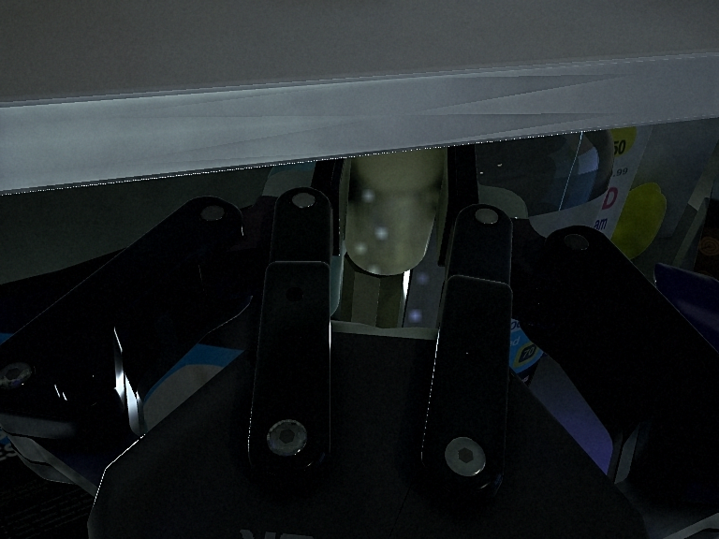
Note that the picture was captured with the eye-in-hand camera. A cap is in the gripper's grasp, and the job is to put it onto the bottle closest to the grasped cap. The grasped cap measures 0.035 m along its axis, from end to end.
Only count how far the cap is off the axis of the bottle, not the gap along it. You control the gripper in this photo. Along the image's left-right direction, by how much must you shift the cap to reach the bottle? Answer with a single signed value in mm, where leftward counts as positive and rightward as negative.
+2 mm
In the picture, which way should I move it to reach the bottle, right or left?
left
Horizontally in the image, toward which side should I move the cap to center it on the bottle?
The left.
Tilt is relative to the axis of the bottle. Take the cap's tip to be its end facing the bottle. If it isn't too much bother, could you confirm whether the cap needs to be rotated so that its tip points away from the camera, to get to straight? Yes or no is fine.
No
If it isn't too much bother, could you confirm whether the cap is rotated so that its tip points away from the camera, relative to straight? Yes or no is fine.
Yes
